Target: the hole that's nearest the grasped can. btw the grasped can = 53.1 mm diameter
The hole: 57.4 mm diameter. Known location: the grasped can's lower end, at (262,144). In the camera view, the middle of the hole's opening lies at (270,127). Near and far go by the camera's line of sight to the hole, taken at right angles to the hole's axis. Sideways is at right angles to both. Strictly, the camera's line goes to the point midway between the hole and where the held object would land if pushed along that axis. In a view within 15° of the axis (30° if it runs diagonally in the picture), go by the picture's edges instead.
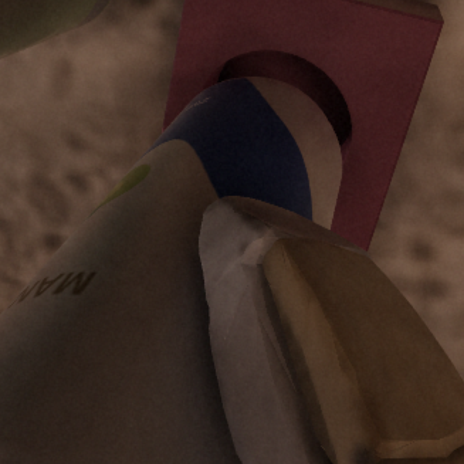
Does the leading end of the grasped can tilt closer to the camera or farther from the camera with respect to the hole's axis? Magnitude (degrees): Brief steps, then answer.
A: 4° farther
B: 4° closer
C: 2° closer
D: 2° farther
Leading end at (262,144)
50 mm back along its center line: (214,236)
If it were straight, that would be at (219,224)
The difference has a component of 12.9 px farther from the camera
At about 3.41 px/mm, that's 12.9 / 3.41 = 3.8 mm
Its back end leans asin(3.8 / 50) = 4° that way, so its leading end points closer to the camera
So: B

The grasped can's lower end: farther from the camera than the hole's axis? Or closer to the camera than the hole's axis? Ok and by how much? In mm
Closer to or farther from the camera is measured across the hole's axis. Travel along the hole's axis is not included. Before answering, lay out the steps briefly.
Leading end at (262,144), hole at (270,127)
Gap along the axis ≈ 21.3 mm
Pushed straight in, it lands at (275,121)
Its miss has a component of 7.9 px closer to the camera
Scale that way ≈ 2.54 px/mm
Offset = 7.9 / 2.54 = 3.1 mm
So: 3.1 mm closer

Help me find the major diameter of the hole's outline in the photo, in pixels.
161

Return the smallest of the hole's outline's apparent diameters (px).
145

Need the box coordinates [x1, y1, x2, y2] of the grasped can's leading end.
[193, 75, 336, 207]
